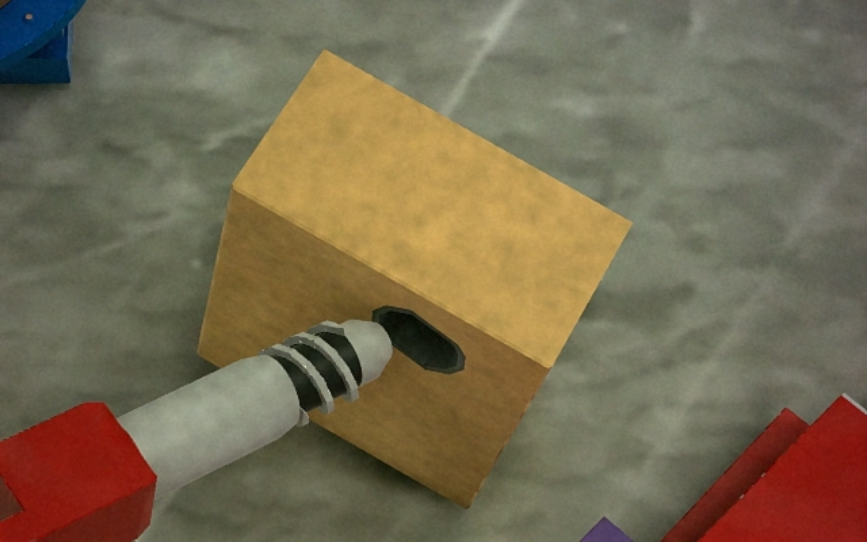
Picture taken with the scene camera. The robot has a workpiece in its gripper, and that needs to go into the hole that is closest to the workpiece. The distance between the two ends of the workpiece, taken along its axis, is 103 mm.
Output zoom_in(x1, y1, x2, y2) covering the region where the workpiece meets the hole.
zoom_in(100, 22, 620, 542)
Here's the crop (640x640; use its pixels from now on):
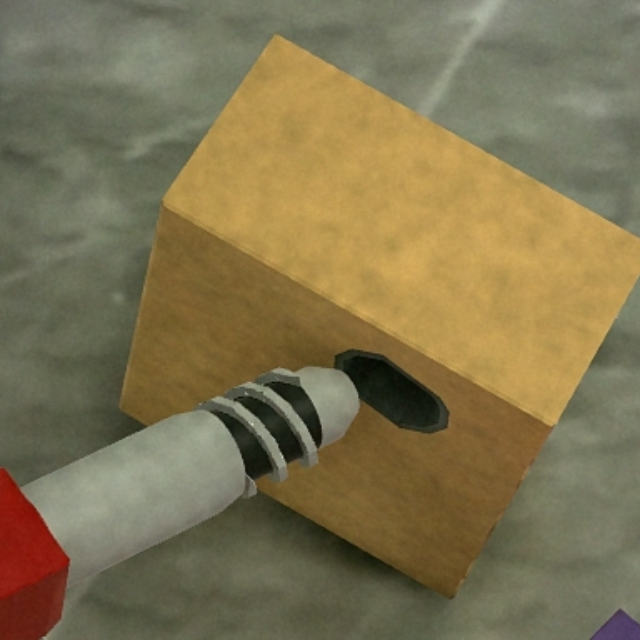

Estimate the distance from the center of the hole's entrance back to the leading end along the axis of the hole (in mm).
4.3

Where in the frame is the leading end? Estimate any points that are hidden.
(346, 391)

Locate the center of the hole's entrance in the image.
(391, 392)

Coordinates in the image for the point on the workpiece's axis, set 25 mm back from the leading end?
(195, 464)

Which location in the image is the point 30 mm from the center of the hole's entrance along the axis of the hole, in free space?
(286, 564)

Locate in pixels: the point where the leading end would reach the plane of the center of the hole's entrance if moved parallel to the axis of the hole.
(361, 367)

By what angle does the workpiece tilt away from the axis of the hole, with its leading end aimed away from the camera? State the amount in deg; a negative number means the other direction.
6

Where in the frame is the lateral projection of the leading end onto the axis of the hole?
(376, 416)

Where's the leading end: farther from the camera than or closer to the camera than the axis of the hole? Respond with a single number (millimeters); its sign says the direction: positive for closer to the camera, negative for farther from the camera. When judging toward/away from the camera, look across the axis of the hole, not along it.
1.8

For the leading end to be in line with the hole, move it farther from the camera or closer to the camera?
Farther

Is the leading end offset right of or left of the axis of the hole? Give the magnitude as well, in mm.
5.3 mm left

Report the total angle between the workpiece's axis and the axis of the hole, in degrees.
29
